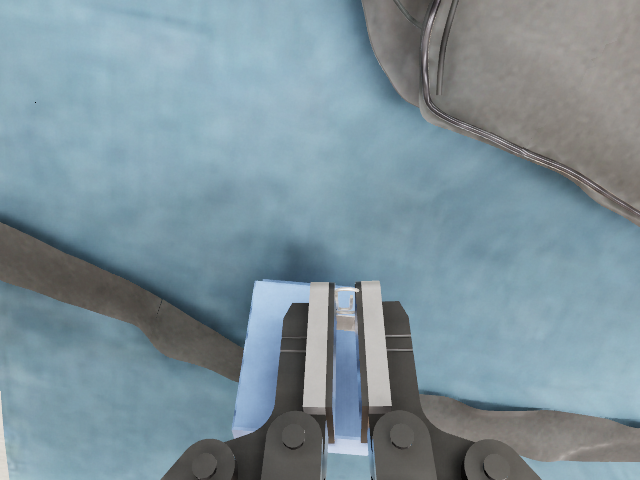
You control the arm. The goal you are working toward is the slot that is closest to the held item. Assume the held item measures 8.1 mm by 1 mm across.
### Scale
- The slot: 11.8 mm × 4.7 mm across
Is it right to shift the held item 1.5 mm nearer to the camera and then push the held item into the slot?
Not yet. That move goes the wrong way. Tilt the held item's tail end 3 degrees to the right and 15 degrees further from the camera, pivoting on its leading end. Roll it 3 degrees clockwise, as seen from its tail end. Shift the held item 1.5 mm further from the camera. Then guide it straight in.
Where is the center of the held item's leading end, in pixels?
x=345, y=313
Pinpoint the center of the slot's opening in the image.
x=340, y=322
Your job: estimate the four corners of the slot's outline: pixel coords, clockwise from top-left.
x=323, y=314, x=357, y=317, x=357, y=330, x=322, y=327
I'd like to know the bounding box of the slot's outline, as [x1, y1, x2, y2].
[322, 314, 357, 330]
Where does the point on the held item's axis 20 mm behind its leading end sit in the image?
x=345, y=297
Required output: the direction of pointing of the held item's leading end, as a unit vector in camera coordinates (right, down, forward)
[0.05, 0.35, 0.94]
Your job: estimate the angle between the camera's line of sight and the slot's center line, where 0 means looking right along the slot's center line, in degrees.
25
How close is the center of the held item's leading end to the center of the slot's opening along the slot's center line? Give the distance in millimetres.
10.8 mm
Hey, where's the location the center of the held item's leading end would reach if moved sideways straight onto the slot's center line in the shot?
x=343, y=308
